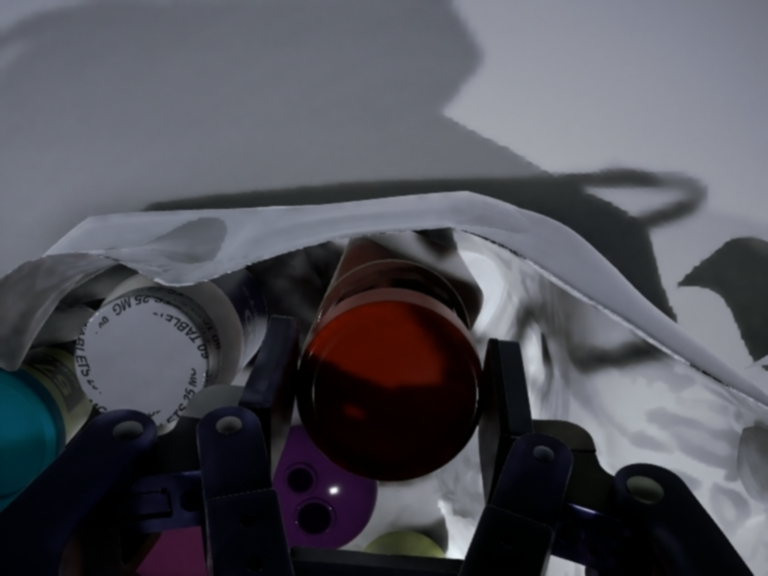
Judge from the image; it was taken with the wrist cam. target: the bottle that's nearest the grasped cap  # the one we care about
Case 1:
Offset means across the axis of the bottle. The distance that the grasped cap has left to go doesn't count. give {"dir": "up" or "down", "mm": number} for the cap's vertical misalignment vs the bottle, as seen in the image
{"dir": "down", "mm": 3.7}

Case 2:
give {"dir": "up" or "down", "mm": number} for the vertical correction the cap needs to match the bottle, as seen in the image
{"dir": "up", "mm": 3.7}

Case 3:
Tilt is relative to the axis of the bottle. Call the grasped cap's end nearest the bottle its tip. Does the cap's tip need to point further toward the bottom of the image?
Yes

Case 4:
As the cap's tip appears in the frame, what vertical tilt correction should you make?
Tip tilted down

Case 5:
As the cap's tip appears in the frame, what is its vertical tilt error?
Tip tilted up
